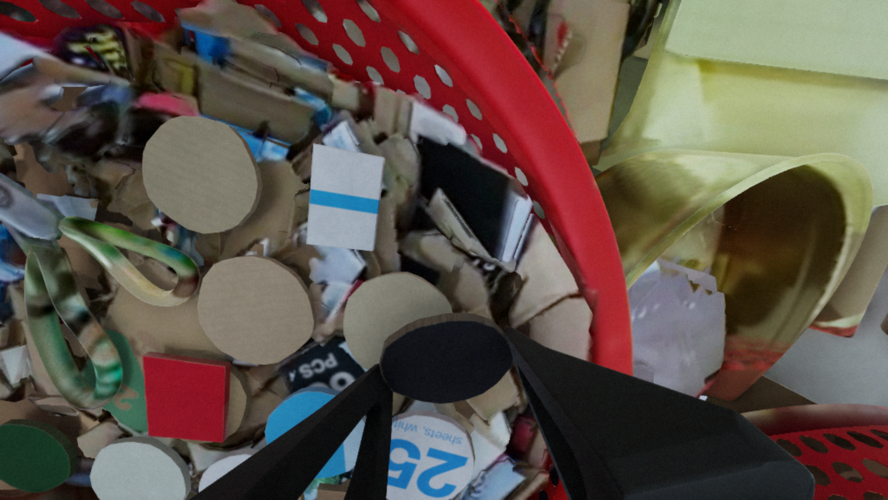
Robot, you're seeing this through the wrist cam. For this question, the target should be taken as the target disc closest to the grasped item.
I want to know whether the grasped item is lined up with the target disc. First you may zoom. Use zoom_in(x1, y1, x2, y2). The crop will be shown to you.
zoom_in(260, 160, 580, 480)
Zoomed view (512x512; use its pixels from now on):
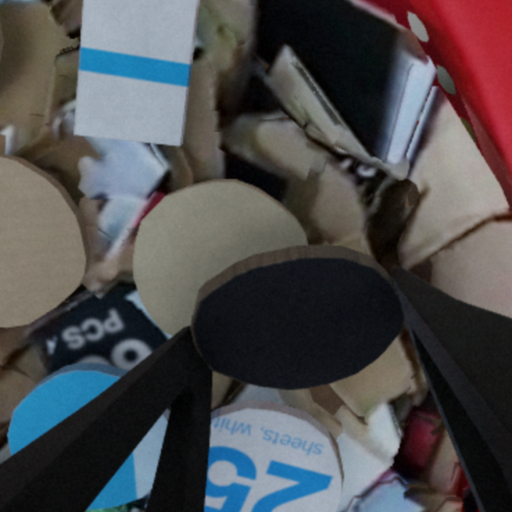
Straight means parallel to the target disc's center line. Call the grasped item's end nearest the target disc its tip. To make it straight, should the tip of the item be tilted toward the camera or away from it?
The tip should be tilted 20.2° away from the camera.
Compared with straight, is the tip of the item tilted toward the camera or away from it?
The tip is tilted 20.2° toward the camera.
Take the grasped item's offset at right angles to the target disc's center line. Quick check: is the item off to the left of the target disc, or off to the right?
It's off to the right.
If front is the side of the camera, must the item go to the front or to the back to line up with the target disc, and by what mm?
To the back, 4.3 mm.
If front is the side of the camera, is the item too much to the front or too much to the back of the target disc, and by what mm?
Too much to the front, 4.3 mm.
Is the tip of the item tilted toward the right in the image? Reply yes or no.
no
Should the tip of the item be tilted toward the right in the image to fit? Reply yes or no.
yes
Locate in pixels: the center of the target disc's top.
(221, 270)
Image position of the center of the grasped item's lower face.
(298, 318)
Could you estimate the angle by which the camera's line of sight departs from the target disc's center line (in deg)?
28.0
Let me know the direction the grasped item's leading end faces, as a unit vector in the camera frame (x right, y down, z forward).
[-0.08, -0.51, 0.85]
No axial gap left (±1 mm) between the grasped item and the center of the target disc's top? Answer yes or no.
no
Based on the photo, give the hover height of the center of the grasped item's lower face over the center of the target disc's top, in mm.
29.6
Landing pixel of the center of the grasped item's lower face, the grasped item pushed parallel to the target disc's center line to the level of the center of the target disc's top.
(294, 265)
